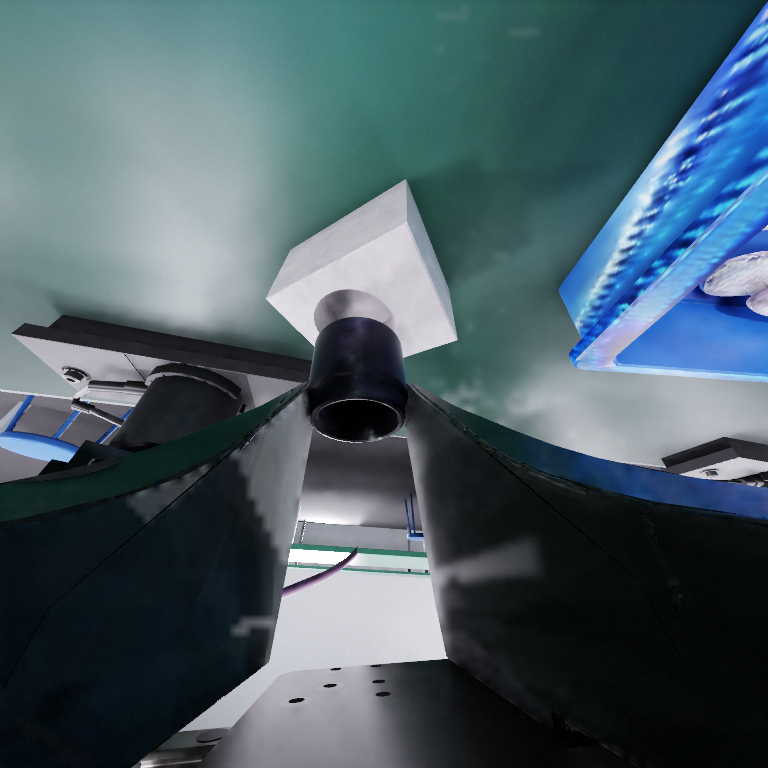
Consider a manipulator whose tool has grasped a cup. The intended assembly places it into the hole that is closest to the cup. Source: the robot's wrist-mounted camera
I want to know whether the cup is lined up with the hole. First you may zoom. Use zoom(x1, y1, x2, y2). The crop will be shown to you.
zoom(240, 170, 480, 410)
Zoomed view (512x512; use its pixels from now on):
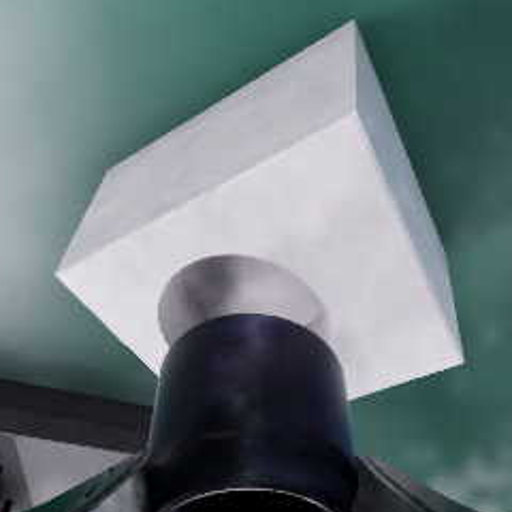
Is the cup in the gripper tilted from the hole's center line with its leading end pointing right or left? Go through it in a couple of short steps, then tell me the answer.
Leading end at [254, 384]
30 mm back along its center line: [254, 509]
If it were straight, that would be at [237, 509]
The difference has a component of 17.0 px right
At about 5.8 px/mm, that's 17.0 / 5.8 = 2.9 mm
Its tail end leans asin(2.9 / 30) = 6° that way, so its leading end points left
Final answer: left
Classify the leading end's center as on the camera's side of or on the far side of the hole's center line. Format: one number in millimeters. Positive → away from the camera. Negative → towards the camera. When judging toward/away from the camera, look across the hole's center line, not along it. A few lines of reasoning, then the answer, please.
Leading end at [254, 384], hole at [245, 332]
Gap along the axis ≈ 19.6 mm
Pushed straight in, it lands at [262, 321]
Its miss has a component of 13.3 px towards the camera
Scale that way ≈ 3.4 px/mm
Offset = 13.3 / 3.4 = 3.9 mm
Final answer: -3.9
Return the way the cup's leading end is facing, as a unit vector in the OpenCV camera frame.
[-0.06, -0.80, 0.60]
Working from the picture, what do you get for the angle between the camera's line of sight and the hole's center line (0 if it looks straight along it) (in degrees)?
42°
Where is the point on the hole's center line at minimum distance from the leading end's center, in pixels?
[235, 394]
